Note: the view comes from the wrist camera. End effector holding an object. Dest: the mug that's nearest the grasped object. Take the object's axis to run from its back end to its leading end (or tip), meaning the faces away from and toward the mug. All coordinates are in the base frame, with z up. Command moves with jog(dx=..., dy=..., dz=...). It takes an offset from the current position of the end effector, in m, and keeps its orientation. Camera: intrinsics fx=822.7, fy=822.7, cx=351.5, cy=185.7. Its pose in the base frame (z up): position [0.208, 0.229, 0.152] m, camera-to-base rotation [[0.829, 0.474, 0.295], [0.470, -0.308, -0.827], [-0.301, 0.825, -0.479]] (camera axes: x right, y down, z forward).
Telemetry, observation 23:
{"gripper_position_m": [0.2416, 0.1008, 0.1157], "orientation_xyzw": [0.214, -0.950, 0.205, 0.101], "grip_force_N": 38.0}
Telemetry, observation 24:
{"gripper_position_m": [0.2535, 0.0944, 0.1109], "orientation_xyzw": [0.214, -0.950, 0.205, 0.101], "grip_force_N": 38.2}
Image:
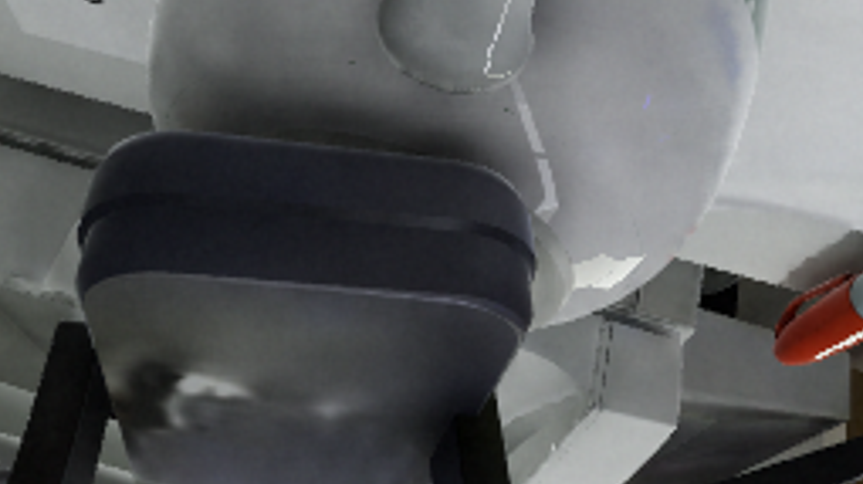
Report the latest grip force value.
38.2 N

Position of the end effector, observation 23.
[0.2416, 0.1008, 0.1157]

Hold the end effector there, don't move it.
jog(dx=0.0000, dy=0.0000, dz=0.0000)
